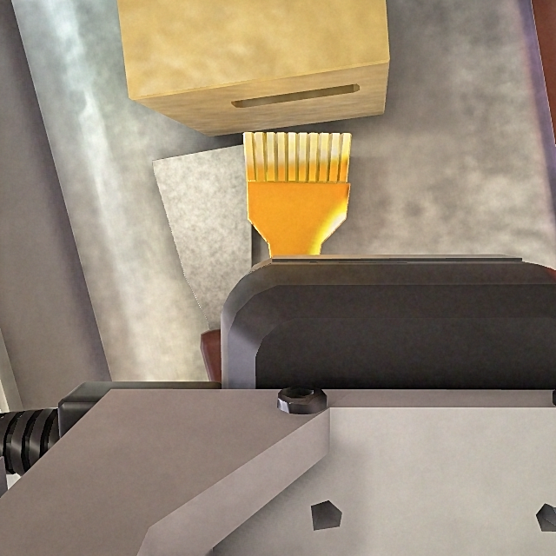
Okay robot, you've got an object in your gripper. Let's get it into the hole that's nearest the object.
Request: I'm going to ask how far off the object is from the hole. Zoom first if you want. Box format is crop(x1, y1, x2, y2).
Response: crop(160, 30, 380, 250)
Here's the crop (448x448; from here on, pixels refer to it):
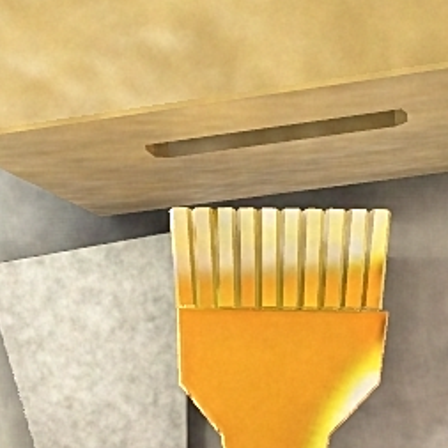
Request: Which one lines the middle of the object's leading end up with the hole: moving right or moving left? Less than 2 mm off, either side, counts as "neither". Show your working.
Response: Leading end at (279, 211), hole at (275, 135)
Gap along the axis ≈ 8.8 mm
Pushed straight in, it lands at (274, 150)
Its miss has a component of 2.1 px left
Scale that way ≈ 7.07 px/mm
Offset = 2.1 / 7.07 = 0.3 mm
Final answer: neither
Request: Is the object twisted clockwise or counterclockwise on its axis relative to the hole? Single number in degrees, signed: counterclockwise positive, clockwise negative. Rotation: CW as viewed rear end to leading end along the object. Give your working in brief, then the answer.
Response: Across its leading end, its midline runs from (170, 210) to (389, 212)
Matched to the hole, that would run from (173, 214) to (390, 208)
So it's rolled about 10° clockwise
Final answer: -10
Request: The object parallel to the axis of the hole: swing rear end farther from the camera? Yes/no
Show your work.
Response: If it were straight, the object would be seen about 81° from end-on
It's seen about 79° from end-on
Its rear end leans 81 - 79 = 2° closer to the camera, so its leading end points farther from the camera
Final answer: Yes
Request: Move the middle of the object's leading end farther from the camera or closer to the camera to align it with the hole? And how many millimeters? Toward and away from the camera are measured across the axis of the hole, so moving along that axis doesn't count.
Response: Closer, 9.3 mm
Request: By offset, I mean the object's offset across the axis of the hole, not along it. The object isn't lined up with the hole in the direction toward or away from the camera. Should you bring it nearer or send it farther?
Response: Nearer
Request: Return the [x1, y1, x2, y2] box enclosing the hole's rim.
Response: [145, 109, 407, 157]
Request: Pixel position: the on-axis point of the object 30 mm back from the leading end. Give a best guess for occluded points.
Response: (277, 416)
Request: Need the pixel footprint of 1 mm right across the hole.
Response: 7.3
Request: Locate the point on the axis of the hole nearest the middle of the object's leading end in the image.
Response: (281, 200)
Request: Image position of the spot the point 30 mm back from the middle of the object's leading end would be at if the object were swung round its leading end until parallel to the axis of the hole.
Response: (297, 415)
